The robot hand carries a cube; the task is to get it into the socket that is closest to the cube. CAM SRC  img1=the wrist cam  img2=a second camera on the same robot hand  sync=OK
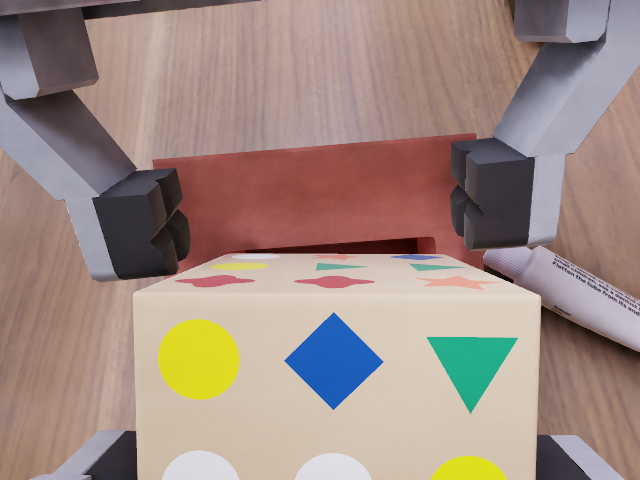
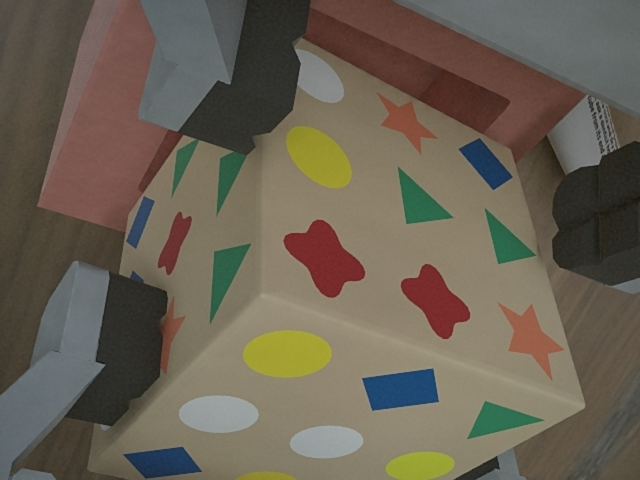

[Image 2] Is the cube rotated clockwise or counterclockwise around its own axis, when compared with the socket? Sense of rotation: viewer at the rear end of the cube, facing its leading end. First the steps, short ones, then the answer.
Across its leading end, its midline runs from [187, 126] to [421, 228]
Matched to the socket, that would run from [182, 134] to [427, 222]
So it's rolled about 4° clockwise
Answer: Clockwise
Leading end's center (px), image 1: [335, 361]
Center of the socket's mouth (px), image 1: [336, 347]
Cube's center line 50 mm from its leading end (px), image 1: [333, 467]
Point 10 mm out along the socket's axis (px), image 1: [336, 359]
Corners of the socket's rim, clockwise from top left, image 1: [224, 251], [435, 235], [447, 442], [242, 453]
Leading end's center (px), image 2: [313, 181]
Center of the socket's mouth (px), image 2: [315, 147]
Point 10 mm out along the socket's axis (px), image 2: [317, 182]
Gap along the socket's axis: 9.4 mm
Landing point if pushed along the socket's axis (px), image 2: [312, 149]
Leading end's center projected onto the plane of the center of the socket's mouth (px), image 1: [335, 350]
